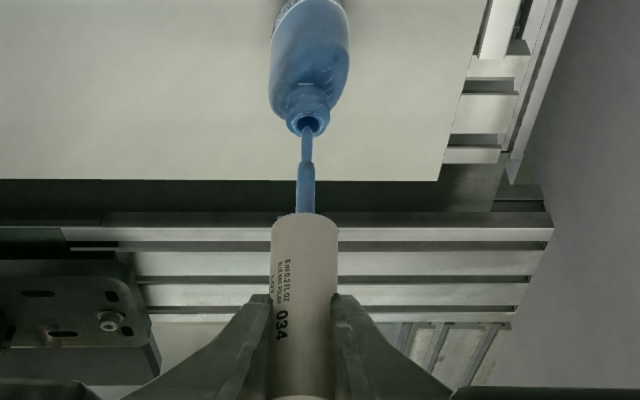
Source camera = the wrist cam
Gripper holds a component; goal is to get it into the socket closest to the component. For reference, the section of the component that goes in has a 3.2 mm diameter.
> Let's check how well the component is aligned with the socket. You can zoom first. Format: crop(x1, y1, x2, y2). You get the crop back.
crop(260, 100, 390, 230)
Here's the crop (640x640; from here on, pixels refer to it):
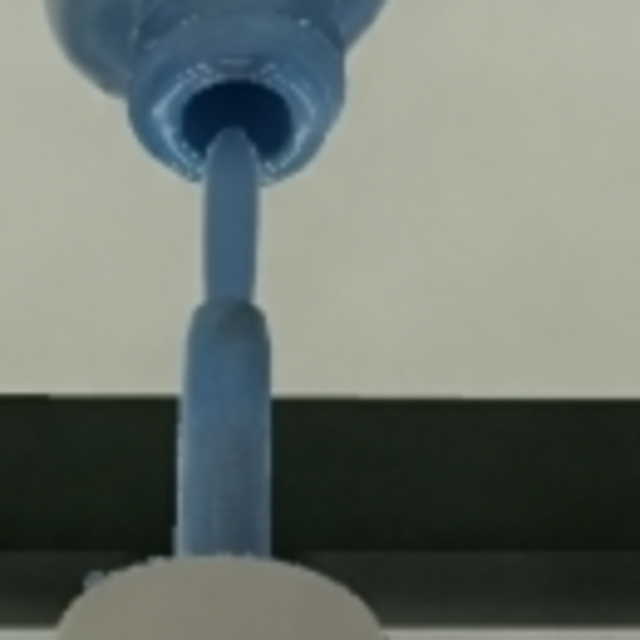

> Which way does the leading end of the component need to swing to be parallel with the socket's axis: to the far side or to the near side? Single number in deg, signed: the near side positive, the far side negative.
-6.7

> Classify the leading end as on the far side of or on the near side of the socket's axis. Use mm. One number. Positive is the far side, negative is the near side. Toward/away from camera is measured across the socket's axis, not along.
-0.2

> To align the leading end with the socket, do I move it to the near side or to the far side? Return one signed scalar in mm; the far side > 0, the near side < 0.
0.2

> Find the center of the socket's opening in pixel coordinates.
(236, 124)

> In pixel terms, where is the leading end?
(232, 134)

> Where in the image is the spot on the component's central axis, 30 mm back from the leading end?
(222, 574)

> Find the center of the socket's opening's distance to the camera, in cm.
17.7 cm

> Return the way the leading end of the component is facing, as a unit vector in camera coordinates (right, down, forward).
[0.01, -0.82, 0.57]

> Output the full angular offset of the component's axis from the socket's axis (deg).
6.8°
